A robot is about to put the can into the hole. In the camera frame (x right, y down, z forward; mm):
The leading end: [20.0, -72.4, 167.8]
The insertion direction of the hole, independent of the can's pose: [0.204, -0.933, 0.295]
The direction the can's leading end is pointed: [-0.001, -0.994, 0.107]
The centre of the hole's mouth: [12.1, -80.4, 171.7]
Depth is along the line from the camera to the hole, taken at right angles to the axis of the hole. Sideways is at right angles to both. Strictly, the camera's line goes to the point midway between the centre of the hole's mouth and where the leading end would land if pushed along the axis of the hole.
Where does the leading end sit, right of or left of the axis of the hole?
right
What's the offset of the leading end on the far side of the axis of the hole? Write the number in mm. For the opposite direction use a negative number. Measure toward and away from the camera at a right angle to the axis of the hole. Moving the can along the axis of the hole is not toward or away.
-1.9
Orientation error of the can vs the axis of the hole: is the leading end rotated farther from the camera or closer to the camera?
closer
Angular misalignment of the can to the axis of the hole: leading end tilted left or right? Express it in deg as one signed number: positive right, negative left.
-12.3
